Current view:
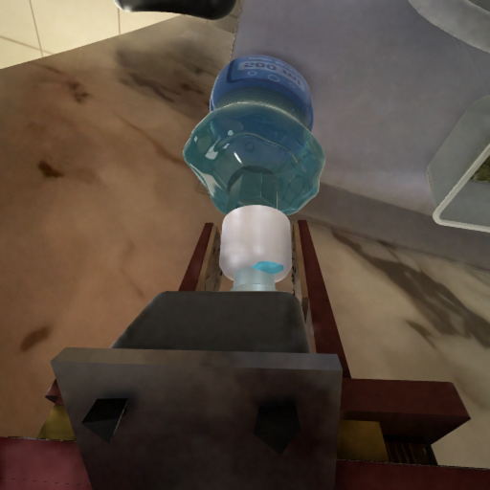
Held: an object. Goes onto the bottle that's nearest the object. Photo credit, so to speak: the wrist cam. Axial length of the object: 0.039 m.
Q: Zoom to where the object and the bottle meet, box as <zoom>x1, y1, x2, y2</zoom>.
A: <zoom>170, 150, 310, 290</zoom>
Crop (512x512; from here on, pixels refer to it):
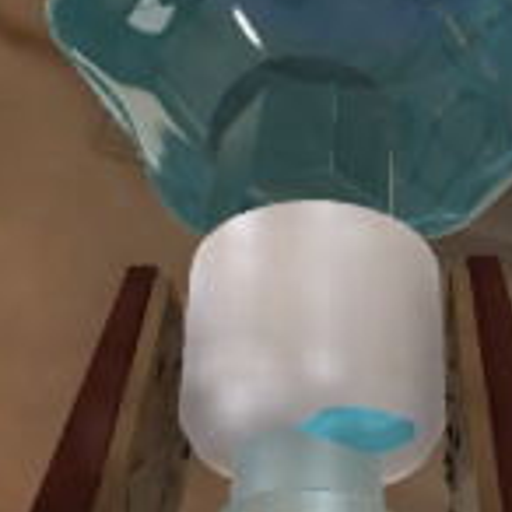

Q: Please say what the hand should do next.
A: Tilt the object's back end 3 degrees to the left and 13 degrees nearer to the camera, pivoting on its leading end. Move the object 2.1 mm to the left. Then guide it straight on.

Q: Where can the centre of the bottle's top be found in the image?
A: (300, 244)

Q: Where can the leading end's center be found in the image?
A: (314, 281)

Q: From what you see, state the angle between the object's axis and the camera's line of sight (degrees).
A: 54 degrees

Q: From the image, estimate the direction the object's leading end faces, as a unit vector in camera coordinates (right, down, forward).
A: [0.04, -0.85, 0.53]

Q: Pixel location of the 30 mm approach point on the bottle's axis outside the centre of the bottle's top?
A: (284, 416)

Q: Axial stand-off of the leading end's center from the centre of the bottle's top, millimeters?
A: 7.5 mm

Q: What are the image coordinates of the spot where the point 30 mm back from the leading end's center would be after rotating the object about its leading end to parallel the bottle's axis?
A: (300, 471)

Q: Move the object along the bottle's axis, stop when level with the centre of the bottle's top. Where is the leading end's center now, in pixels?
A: (317, 244)
